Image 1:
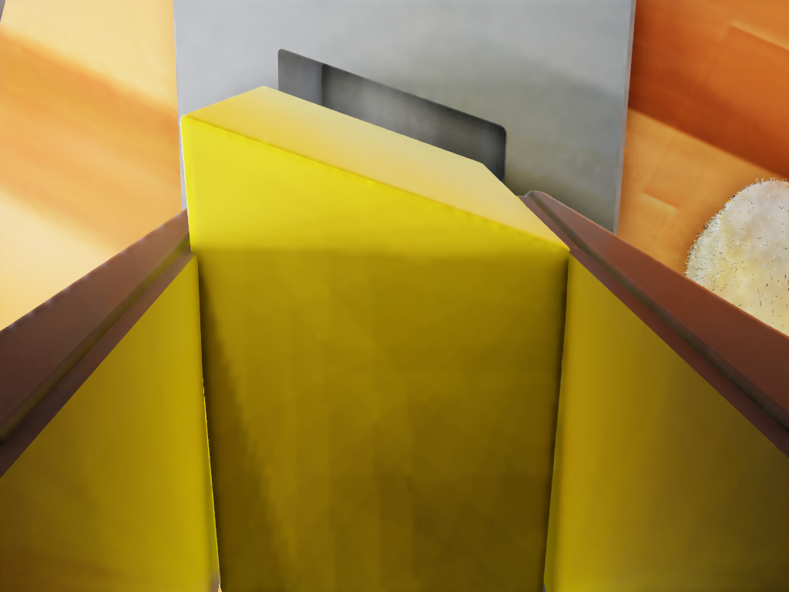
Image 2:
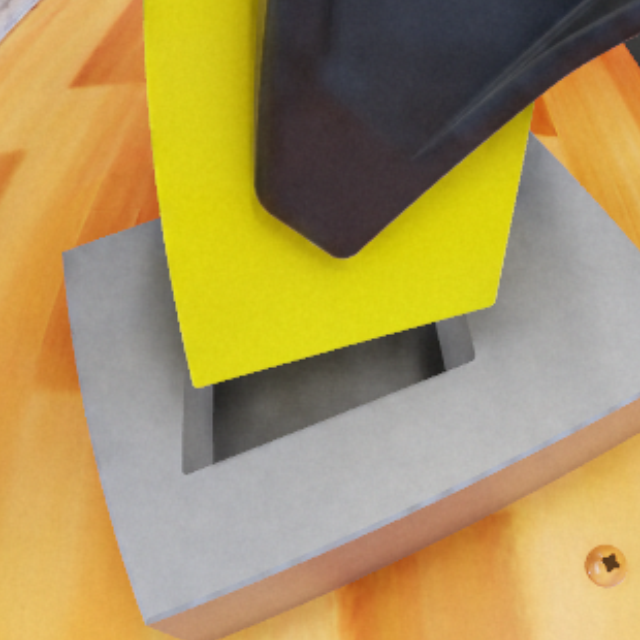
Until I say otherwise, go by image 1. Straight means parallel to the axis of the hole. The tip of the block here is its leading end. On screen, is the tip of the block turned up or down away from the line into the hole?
up

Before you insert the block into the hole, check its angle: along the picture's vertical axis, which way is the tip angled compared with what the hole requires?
Up

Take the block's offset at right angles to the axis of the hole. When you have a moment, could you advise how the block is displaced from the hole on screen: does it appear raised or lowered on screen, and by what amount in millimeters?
Lowered, 3 mm

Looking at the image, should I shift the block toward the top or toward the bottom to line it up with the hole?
Shift it toward the top of the image.

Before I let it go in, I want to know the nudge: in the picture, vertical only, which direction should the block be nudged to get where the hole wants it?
Up

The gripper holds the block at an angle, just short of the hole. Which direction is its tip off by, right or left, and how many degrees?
Left, 14.6 degrees

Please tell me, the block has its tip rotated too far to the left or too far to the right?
Too far to the left.

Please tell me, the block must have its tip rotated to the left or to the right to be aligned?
To the right.
